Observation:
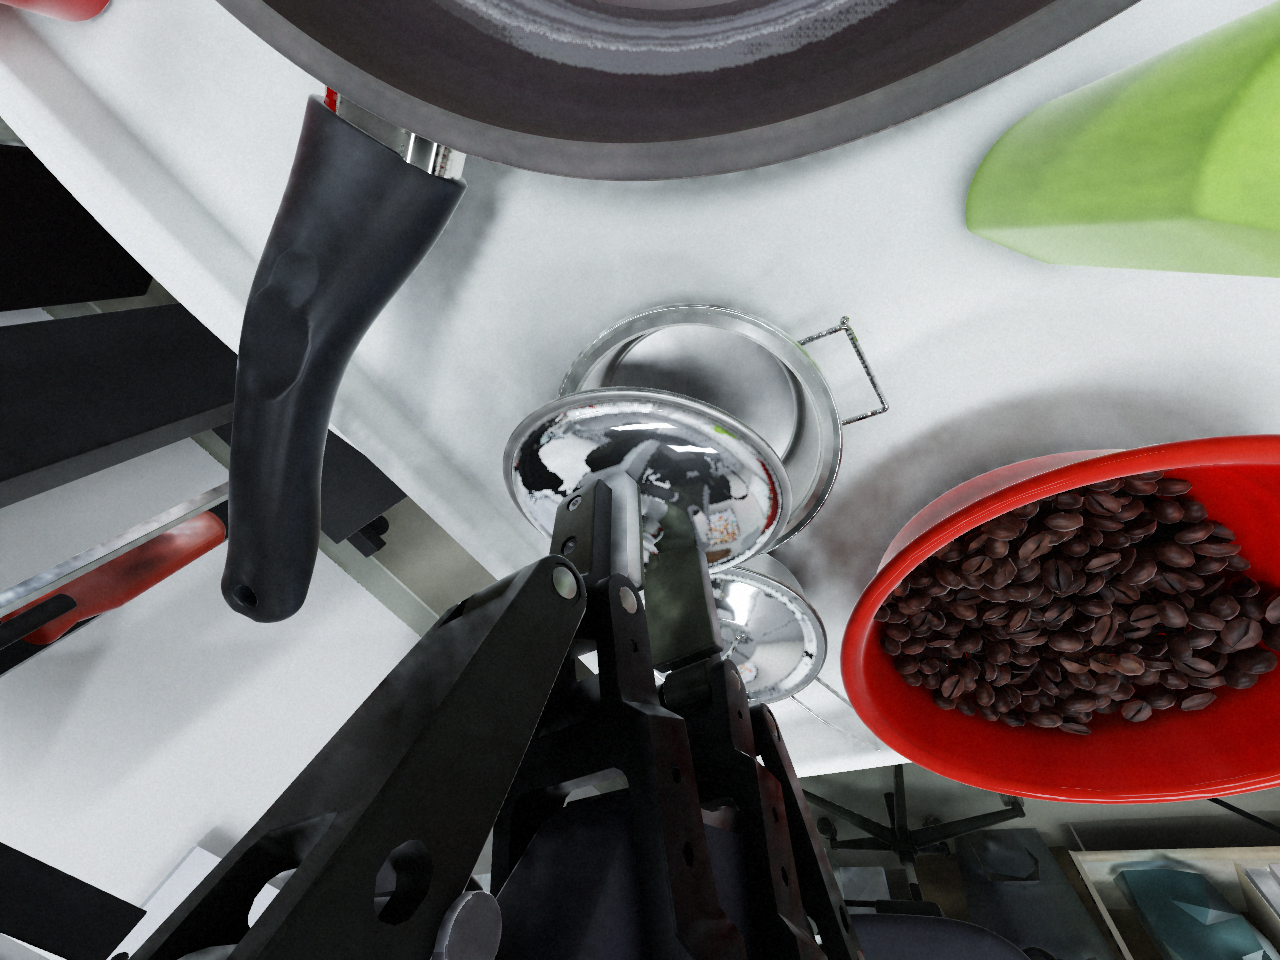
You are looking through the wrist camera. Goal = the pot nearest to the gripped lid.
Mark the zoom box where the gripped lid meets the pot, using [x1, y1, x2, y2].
[490, 40, 1070, 620]
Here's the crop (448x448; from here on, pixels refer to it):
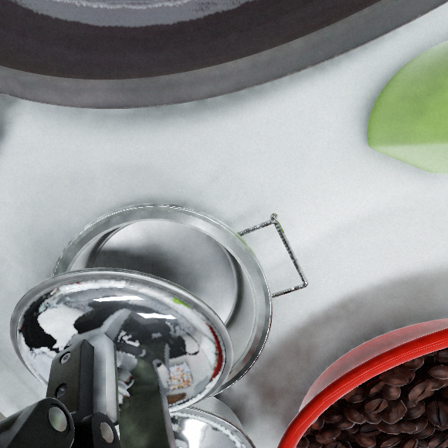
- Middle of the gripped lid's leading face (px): (118, 355)
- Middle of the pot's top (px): (152, 321)
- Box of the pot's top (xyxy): [48, 202, 273, 406]
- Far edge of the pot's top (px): (125, 401)
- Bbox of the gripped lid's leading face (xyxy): [10, 266, 233, 410]
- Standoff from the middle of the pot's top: 16.9 mm
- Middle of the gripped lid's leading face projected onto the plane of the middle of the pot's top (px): (125, 336)
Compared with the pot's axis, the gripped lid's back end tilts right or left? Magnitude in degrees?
Right, 7 degrees
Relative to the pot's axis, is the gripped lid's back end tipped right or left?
Right
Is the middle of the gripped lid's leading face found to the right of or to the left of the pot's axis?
Left
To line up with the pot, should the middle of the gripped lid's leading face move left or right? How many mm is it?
Right, 10.0 mm
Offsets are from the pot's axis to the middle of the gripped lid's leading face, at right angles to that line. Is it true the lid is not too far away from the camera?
No
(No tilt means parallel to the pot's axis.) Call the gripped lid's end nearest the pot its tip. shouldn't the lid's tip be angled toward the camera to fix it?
no
